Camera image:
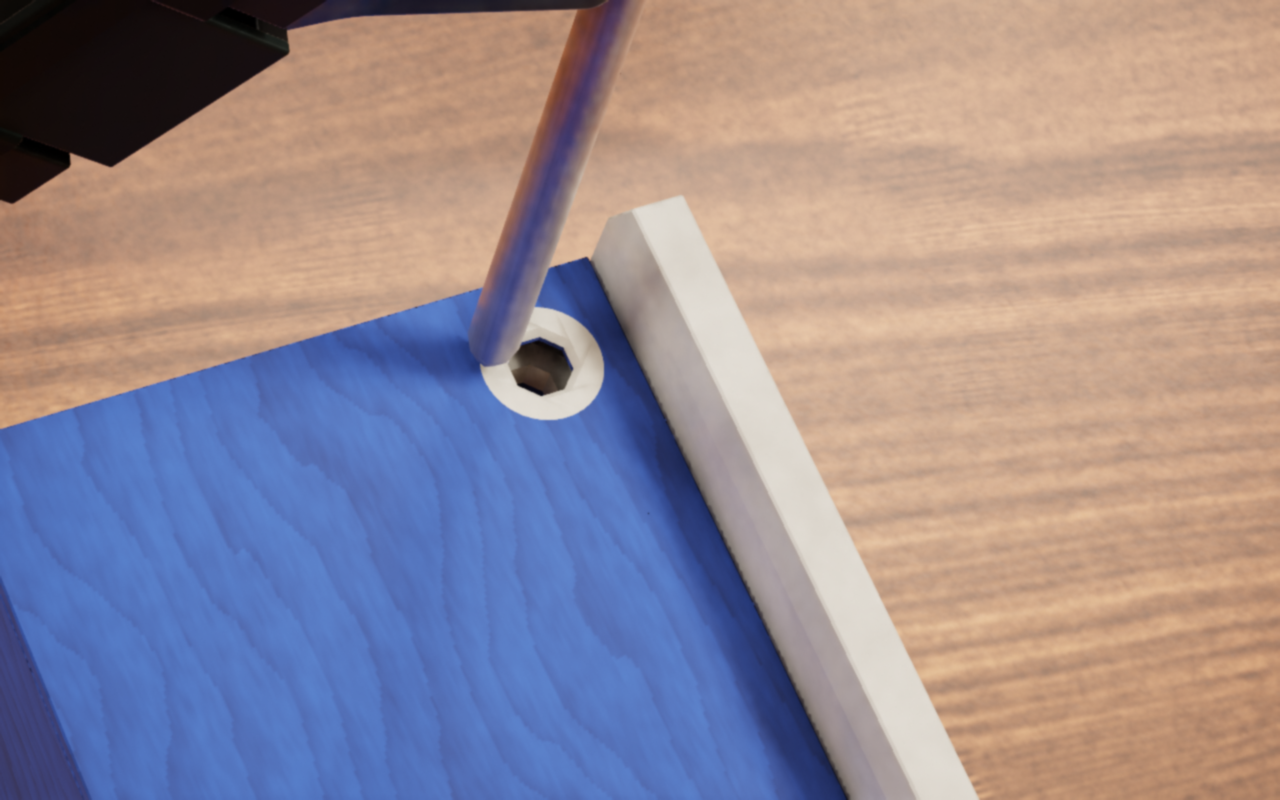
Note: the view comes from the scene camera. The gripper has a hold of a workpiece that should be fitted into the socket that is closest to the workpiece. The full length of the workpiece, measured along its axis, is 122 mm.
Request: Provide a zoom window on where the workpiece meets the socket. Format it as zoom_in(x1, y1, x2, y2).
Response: zoom_in(350, 110, 690, 450)
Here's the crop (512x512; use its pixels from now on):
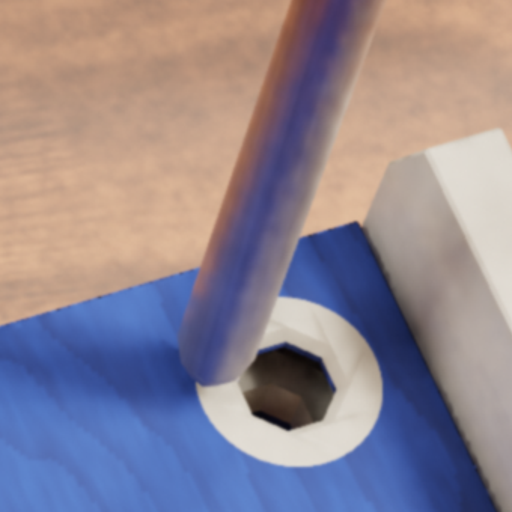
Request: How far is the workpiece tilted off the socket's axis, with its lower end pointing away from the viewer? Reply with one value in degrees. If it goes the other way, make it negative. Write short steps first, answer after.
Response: If it were straight, the workpiece would be seen about 30° from end-on
It's seen about 29° from end-on
Its back end leans 30 - 29 = 1° toward the viewer, so its lower end points away from the viewer
So: 1
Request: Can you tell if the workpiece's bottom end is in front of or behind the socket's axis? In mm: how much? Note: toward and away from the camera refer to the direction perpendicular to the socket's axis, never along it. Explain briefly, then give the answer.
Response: Lower end at (207, 372), socket at (289, 381)
Gap along the axis ≈ 1.4 mm
Pushed straight in, it lands at (204, 379)
Its miss has a component of 30.6 px toward the viewer
Scale that way ≈ 9.22 px/mm
Offset = 30.6 / 9.22 = 3.3 mm
So: In front, 3.3 mm
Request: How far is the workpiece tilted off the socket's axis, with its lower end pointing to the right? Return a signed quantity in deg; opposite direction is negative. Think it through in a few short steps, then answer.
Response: Lower end at (207, 372)
50 mm back along its center line: (301, 105)
If it were straight, that would be at (314, 105)
The difference has a component of 11.6 px to the left
At about 11.54 px/mm, that's 11.6 / 11.54 = 1.0 mm
Its back end leans asin(1.0 / 50) = 1° that way, so its lower end points to the right
So: 1
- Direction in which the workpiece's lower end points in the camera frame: [-0.20, 0.45, 0.87]
